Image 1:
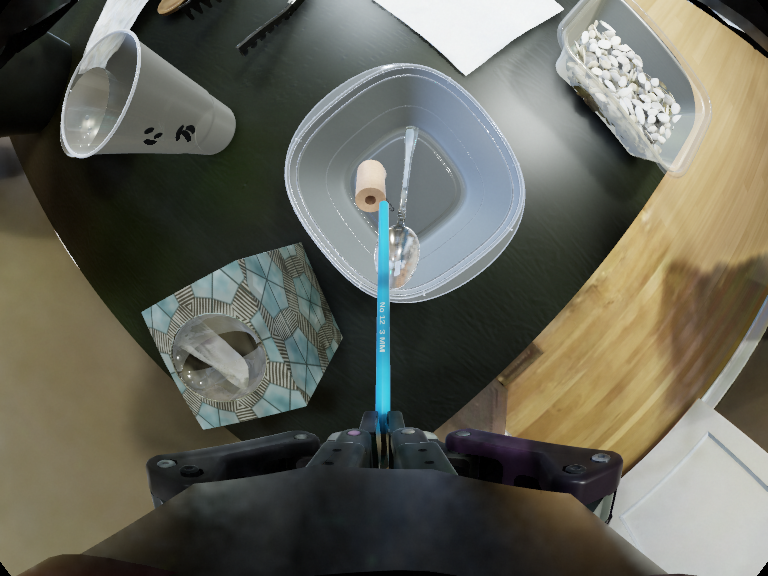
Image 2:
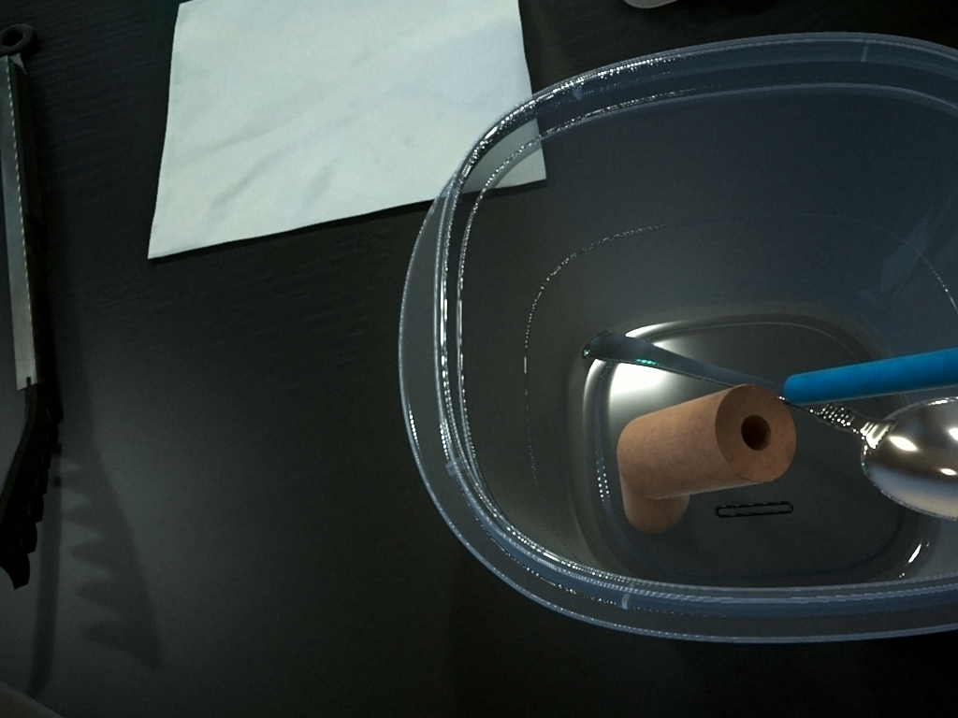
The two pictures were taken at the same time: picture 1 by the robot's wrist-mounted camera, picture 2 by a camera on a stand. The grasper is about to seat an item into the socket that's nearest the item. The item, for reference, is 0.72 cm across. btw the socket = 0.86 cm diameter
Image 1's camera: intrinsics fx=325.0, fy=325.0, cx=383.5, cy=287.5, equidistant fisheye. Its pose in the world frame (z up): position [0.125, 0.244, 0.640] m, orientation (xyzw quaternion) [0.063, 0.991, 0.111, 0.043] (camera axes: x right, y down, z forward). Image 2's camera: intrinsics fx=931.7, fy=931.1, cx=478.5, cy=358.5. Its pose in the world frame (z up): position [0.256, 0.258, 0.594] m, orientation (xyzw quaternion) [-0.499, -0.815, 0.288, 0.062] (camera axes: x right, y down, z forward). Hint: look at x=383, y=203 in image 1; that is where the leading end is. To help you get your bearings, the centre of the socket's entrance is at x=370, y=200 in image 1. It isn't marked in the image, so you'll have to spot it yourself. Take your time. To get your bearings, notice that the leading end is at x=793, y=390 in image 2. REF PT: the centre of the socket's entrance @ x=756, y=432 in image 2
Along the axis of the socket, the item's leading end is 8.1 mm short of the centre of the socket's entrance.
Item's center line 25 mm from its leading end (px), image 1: x=383, y=227
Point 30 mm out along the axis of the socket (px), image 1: x=370, y=224
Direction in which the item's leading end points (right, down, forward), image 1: [0.00, -0.82, 0.57]
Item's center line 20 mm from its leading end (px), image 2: x=861, y=380
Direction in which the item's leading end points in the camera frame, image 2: [-0.41, 0.13, 0.90]
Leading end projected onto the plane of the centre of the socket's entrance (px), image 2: x=770, y=397
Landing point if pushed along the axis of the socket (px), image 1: x=383, y=197

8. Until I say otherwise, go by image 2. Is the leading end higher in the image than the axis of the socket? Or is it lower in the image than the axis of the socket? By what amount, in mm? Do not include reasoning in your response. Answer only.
7 mm higher

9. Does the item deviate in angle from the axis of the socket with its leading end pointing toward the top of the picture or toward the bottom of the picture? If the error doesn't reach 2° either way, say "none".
Up

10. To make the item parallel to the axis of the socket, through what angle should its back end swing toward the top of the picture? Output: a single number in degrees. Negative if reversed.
+5

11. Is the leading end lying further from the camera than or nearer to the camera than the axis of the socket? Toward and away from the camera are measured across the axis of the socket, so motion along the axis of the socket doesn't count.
Further

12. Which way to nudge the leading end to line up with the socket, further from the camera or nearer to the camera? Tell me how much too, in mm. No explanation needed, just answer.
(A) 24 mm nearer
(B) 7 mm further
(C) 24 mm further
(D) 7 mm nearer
D

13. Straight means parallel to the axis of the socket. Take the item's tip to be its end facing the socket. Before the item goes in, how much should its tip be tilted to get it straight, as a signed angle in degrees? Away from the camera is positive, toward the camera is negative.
+2°

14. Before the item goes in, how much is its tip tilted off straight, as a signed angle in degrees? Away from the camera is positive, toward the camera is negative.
-2°
